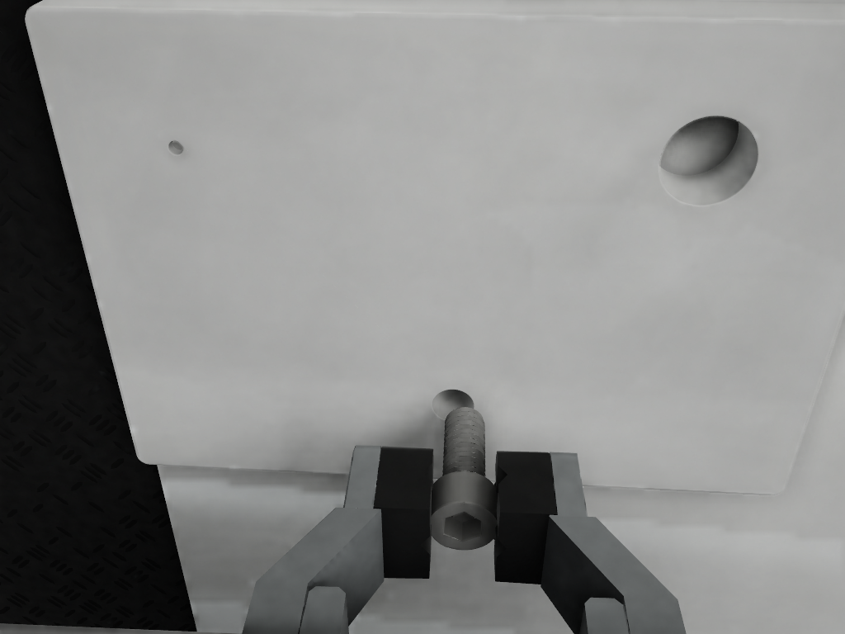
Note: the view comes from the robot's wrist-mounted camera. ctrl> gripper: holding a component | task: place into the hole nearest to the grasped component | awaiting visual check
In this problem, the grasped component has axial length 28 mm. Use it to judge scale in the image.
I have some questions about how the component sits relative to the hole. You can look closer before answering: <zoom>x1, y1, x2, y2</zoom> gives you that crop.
<zoom>360, 330, 570, 540</zoom>
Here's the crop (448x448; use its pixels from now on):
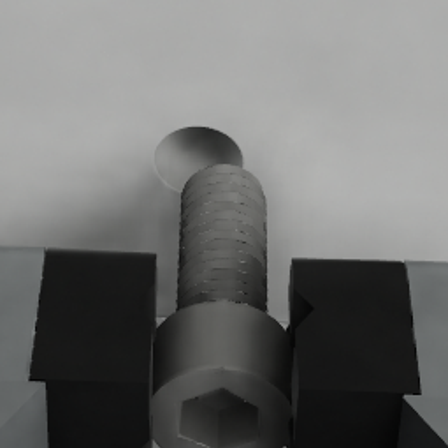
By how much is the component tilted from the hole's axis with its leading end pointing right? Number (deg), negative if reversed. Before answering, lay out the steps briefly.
Leading end at (223, 196)
20 mm back along its center line: (221, 349)
If it were straight, that would be at (217, 345)
The difference has a component of 3.9 px right
At about 11.31 px/mm, that's 3.9 / 11.31 = 0.3 mm
Its back end leans asin(0.3 / 20) = 1° that way, so its leading end points left
=> -1
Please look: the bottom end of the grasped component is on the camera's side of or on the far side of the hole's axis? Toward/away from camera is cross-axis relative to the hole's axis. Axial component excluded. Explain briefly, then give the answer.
Leading end at (223, 196), hole at (198, 162)
Gap along the axis ≈ 8.8 mm
Pushed straight in, it lands at (226, 139)
Its miss has a component of 24.1 px towards the camera
Scale that way ≈ 7.61 px/mm
Offset = 24.1 / 7.61 = 3.2 mm
=> Camera's side
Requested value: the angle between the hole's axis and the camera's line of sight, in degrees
40°
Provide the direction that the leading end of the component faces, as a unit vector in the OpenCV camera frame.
[0.05, -0.57, 0.82]
